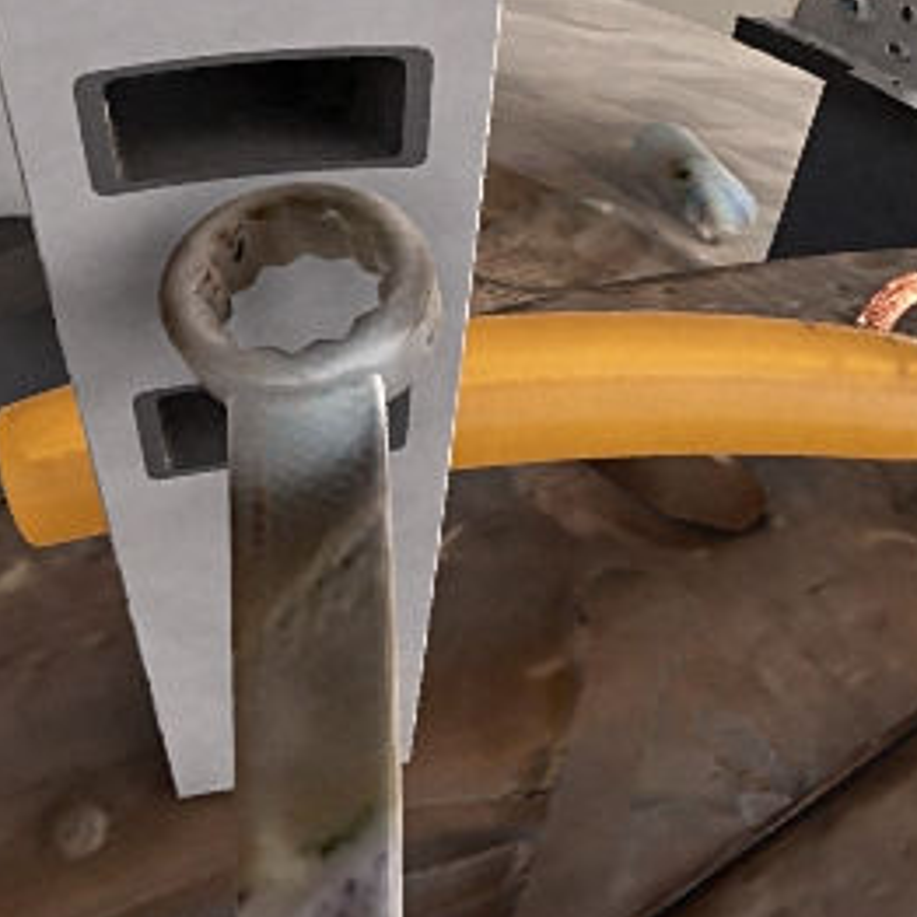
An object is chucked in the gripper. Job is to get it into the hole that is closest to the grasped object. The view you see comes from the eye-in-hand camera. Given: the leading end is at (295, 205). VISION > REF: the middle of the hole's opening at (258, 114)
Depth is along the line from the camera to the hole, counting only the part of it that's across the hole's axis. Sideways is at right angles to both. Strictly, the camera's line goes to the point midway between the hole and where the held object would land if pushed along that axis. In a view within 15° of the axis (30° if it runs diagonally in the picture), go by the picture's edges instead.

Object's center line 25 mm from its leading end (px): (296, 441)
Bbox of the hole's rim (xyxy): [100, 56, 406, 185]
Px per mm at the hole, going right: 11.9
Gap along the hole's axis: 4 mm
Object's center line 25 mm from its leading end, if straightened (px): (358, 338)
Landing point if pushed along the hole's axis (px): (287, 188)
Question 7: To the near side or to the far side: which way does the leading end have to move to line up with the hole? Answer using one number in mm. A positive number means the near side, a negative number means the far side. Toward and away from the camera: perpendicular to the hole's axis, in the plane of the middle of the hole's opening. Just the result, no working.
8
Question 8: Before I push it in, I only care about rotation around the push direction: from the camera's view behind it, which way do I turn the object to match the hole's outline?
Clockwise
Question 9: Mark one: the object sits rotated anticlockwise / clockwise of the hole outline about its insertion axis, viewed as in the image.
anticlockwise
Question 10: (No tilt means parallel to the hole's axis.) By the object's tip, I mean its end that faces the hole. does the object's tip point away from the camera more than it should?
no
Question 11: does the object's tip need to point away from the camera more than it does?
yes
